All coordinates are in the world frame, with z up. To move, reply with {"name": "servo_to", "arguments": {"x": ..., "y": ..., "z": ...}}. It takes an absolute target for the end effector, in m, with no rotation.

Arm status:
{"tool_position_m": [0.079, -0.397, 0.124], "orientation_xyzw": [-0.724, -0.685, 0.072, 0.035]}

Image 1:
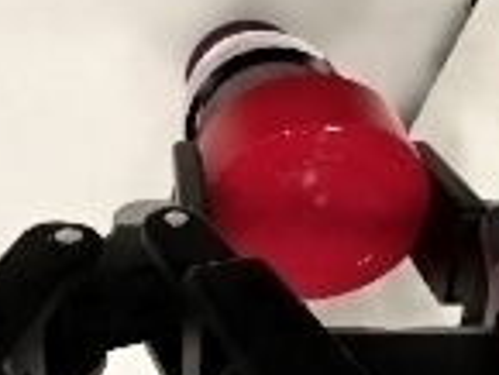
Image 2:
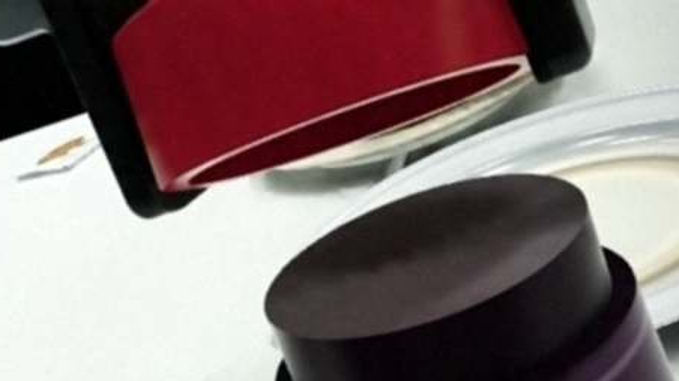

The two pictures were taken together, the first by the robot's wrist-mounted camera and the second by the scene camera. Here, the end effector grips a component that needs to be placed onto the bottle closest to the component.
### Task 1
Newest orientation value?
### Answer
[-0.724, -0.685, 0.072, 0.035]
